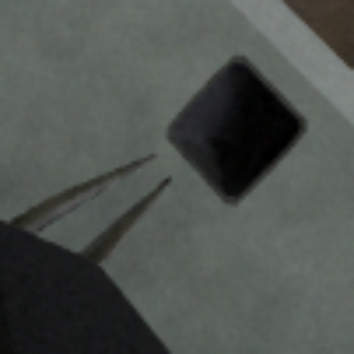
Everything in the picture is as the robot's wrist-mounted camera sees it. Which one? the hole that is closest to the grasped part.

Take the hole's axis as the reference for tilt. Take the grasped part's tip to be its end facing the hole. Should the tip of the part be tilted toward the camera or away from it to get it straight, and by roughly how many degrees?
Toward the camera, 11°
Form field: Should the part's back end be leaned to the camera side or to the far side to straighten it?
The back end should be leaned 11° to the far side.
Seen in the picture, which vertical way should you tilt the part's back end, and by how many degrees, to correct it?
Up, 12°
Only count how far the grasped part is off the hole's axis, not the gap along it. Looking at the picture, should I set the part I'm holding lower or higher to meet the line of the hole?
higher
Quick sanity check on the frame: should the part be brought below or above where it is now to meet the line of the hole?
Above
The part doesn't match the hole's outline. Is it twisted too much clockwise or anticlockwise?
clockwise
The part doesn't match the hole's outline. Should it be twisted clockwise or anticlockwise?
anticlockwise
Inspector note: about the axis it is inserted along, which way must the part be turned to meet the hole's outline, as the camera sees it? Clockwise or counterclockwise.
counterclockwise
